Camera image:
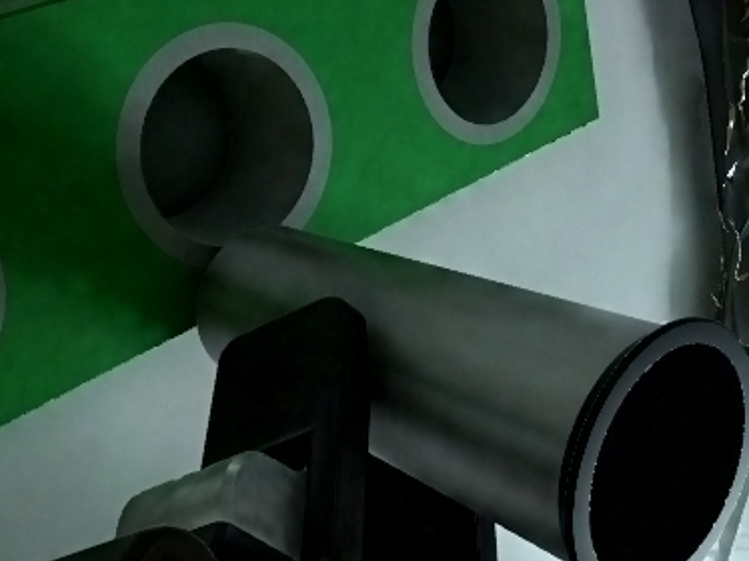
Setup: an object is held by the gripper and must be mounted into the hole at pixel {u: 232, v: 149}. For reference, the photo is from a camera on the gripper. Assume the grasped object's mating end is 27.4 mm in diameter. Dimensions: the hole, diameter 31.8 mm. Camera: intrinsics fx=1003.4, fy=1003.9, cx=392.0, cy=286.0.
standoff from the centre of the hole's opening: 1.5 mm
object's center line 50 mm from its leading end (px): (468, 384)
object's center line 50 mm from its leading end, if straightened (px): (467, 385)
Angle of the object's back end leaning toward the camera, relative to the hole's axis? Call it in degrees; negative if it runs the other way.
0
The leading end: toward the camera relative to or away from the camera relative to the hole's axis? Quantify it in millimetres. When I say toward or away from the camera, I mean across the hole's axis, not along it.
away, 13.7 mm
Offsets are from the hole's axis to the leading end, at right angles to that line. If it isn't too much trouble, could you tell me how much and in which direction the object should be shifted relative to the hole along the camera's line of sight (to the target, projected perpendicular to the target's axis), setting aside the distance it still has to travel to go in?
13.7 mm toward the camera
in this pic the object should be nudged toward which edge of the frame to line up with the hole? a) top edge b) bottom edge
a
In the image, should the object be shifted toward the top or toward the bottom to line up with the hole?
Toward the top
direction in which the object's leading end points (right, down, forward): [-0.63, -0.20, 0.75]
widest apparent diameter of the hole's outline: 199 px
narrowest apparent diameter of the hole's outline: 172 px
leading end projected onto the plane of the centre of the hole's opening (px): (259, 300)
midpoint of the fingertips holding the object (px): (362, 381)
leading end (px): (264, 302)
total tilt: 0°
